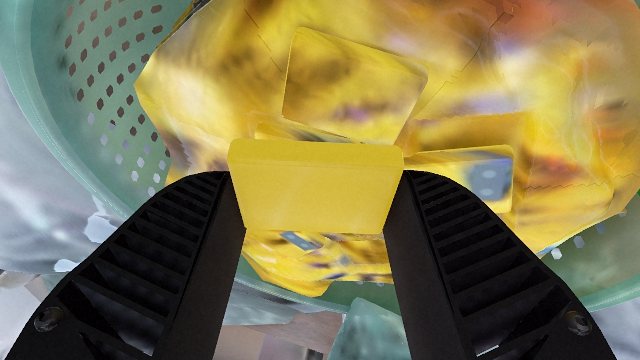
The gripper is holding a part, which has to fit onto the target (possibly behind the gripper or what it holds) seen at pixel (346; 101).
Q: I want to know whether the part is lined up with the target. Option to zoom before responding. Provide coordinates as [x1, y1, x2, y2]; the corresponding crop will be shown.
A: [80, 0, 440, 360]
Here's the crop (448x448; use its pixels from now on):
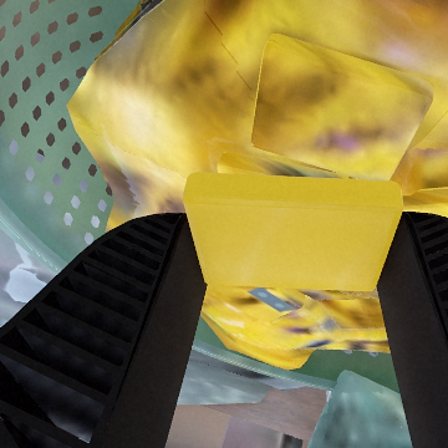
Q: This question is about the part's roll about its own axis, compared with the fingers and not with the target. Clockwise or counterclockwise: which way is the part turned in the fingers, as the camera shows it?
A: clockwise
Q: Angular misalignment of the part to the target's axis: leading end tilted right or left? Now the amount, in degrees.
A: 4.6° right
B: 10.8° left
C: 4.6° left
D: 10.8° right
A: B
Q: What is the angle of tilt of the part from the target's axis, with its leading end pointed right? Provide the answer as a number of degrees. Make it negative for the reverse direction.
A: -10.8
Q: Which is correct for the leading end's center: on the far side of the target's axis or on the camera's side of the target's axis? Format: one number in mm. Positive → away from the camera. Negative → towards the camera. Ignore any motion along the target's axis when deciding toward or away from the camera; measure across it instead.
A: 3.1
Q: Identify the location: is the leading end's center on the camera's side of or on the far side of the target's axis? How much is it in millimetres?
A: 3.1 mm to the far side
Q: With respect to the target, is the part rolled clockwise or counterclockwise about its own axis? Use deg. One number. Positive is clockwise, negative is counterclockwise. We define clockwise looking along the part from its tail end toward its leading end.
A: -9.1
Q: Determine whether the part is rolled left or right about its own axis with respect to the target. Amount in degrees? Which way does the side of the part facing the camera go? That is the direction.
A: 9.1° left
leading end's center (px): [292, 225]
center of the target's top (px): [331, 126]
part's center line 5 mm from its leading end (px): [291, 244]
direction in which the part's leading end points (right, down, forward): [0.03, -0.80, 0.61]
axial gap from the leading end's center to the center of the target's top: 30.4 mm
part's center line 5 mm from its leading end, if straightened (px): [287, 244]
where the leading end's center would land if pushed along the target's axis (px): [319, 132]
